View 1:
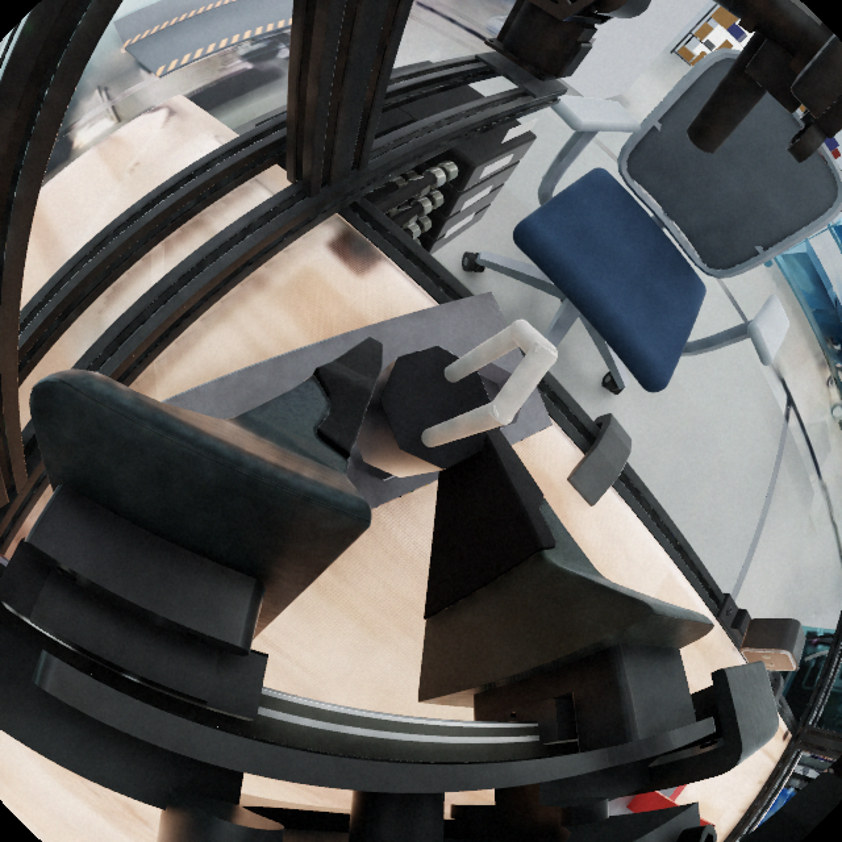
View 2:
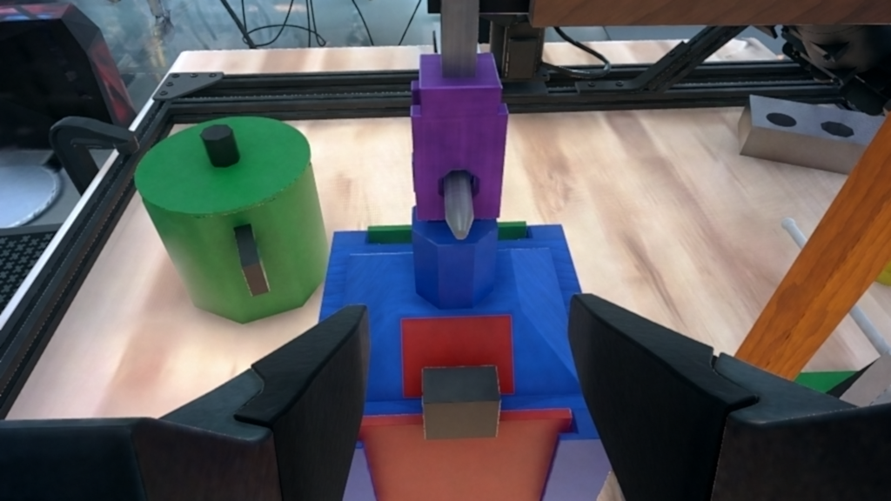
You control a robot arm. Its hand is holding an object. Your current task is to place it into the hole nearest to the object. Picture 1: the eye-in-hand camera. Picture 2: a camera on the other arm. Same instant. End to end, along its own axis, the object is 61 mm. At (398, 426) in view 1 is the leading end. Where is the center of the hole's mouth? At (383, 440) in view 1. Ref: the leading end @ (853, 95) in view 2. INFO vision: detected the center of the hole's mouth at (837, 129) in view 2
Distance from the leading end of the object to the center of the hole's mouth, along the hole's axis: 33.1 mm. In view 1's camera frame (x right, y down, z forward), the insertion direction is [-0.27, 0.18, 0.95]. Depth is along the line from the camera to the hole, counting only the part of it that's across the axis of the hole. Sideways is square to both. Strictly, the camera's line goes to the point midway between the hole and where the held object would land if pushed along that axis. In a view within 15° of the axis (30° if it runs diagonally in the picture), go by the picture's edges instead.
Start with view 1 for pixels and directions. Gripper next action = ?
Tilt the object's back end 9 deg left, pivoting on its leading end. Shift the object 1.9 mm right and 0.7 mm up in the image. Then push it straight in.
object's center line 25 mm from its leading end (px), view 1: (439, 405)
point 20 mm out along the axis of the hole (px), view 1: (395, 431)
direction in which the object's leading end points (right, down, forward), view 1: [-0.42, 0.20, 0.89]
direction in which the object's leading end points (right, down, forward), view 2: [-0.14, 0.65, 0.75]
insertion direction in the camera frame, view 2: [-0.01, 0.72, 0.69]
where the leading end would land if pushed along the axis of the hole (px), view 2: (834, 128)
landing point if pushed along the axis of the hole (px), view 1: (378, 442)
